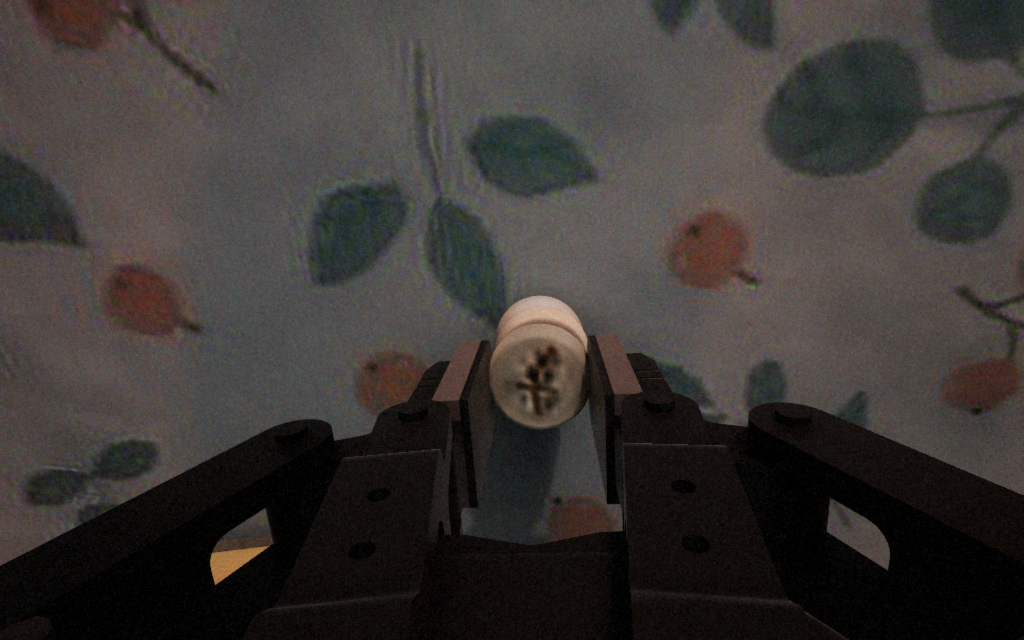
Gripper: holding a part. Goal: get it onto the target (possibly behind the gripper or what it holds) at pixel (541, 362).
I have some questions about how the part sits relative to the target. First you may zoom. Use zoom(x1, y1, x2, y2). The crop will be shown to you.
zoom(450, 290, 620, 460)
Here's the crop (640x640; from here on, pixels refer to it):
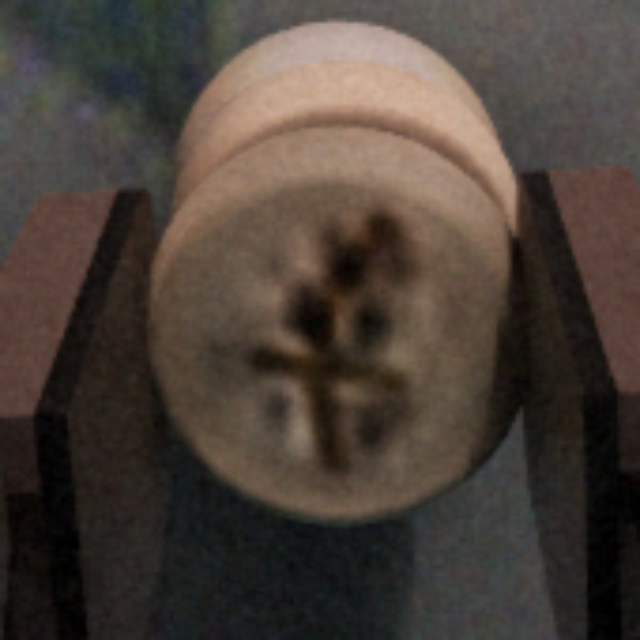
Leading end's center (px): (340, 298)
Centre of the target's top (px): (345, 271)
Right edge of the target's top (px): (524, 272)
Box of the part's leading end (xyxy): [158, 121, 523, 468]
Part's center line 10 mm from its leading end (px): (337, 350)
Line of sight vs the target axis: 25.4°
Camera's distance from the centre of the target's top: 14.0 cm
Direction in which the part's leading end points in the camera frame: [0.07, -0.23, 0.97]
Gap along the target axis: 4 mm
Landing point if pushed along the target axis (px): (340, 273)
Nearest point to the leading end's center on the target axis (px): (345, 296)

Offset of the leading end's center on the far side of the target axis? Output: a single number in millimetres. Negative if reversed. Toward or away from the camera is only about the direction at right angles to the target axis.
0

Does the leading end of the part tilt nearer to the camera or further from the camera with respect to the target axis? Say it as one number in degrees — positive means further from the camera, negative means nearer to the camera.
7.6
